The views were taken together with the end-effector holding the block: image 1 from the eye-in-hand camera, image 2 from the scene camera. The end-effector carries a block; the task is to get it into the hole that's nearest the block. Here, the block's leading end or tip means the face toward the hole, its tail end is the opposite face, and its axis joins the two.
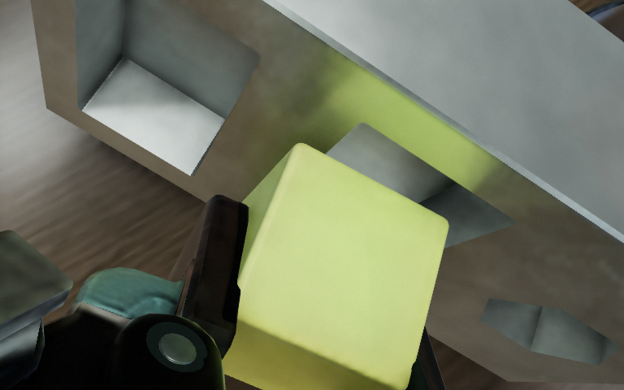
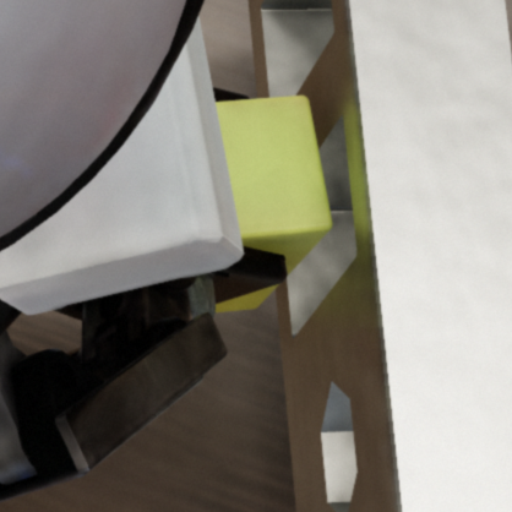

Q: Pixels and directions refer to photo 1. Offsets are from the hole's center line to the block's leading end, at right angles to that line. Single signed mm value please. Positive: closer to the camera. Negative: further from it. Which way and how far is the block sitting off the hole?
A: -3.5
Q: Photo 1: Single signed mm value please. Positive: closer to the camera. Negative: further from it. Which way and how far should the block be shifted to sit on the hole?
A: 3.5
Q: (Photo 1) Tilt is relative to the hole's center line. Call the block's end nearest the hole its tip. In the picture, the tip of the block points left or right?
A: left
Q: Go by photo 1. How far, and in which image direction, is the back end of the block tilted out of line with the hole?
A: 6° to the right
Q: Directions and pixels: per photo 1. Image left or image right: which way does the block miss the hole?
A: Image left
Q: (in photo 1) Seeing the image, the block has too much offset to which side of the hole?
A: The left
